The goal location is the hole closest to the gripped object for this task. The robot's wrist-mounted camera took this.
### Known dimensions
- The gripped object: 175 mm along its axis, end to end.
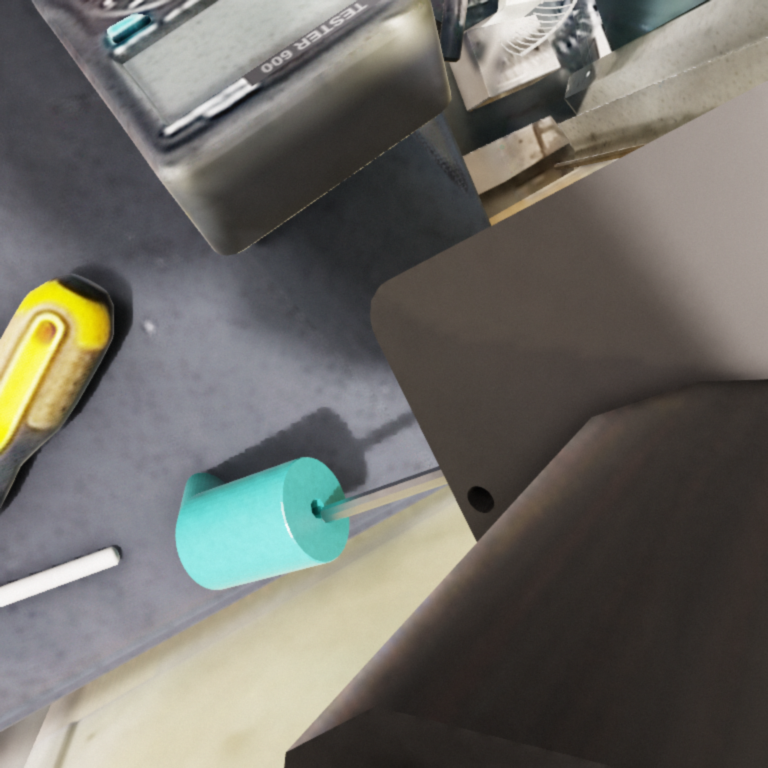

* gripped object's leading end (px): [323, 515]
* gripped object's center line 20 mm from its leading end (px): [380, 496]
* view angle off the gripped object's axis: 57 deg
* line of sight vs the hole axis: 54 deg
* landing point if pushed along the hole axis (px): [323, 515]
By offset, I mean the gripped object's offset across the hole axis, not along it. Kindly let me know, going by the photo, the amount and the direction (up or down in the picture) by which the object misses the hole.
Down, 3 mm
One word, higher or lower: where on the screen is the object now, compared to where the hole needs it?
lower
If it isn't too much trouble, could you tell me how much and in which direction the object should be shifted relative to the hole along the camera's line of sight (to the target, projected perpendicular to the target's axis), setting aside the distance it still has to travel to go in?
2 mm toward the camera
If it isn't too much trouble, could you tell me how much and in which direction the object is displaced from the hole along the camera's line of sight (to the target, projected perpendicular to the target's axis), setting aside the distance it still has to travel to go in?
2 mm away from the camera
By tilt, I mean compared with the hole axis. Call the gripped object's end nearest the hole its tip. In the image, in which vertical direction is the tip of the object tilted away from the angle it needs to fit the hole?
Down
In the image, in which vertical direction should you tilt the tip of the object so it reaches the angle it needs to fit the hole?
Up
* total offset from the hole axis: 3 mm
